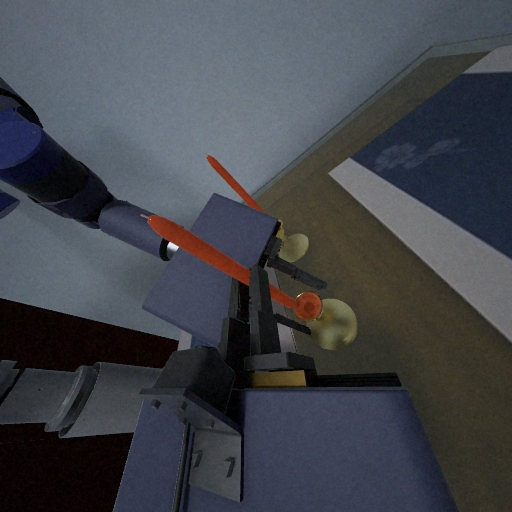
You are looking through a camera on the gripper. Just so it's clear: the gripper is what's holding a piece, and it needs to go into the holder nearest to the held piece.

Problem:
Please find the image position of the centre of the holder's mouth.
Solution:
[306, 305]
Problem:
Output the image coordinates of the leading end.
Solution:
[291, 303]
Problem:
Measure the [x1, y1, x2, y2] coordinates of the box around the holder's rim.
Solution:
[294, 292, 320, 319]
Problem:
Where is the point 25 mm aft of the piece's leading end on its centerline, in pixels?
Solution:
[281, 297]
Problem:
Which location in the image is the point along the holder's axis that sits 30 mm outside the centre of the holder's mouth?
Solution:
[293, 295]
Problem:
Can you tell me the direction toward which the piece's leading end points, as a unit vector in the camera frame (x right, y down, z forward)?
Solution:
[0.56, 0.44, 0.70]
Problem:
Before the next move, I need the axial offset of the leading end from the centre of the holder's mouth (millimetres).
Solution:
9
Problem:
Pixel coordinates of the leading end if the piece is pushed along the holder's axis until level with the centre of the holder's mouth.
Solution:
[295, 306]
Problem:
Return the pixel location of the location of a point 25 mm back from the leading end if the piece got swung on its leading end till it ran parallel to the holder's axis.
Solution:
[279, 295]
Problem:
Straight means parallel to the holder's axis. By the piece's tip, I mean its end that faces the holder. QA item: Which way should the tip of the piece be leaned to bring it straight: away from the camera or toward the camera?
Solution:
The tip should be leaned 8° toward the camera.
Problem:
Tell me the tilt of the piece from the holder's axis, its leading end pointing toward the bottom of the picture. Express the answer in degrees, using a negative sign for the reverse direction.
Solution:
-1
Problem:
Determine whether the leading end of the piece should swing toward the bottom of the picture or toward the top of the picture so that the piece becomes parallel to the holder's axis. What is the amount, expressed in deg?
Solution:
1 deg down
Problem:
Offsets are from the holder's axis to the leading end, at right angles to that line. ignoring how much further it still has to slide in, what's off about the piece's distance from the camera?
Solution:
it's too far
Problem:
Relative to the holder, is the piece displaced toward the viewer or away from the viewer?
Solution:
Away from the viewer
